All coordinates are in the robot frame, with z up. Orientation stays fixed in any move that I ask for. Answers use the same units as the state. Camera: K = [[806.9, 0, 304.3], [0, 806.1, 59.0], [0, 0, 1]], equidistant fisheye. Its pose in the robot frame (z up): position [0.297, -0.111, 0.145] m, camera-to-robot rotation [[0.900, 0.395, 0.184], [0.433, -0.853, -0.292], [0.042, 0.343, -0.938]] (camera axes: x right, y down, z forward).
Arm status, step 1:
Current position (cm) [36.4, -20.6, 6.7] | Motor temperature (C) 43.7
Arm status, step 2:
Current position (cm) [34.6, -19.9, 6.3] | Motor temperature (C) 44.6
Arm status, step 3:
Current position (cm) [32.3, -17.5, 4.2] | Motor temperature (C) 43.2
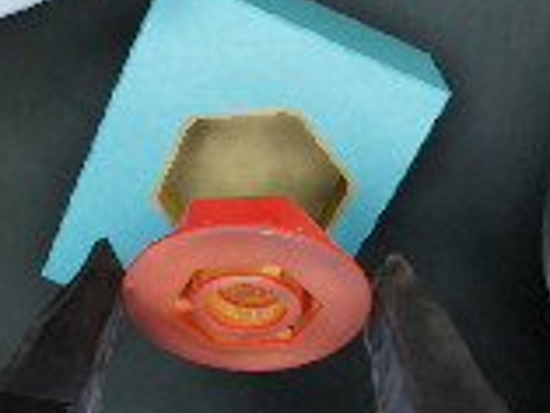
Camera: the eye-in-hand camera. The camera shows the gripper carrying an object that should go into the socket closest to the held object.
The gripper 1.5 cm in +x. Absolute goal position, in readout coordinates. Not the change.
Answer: [33.8, -17.5, 4.2]

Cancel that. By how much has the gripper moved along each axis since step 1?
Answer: [-4.1, 3.1, -2.5]
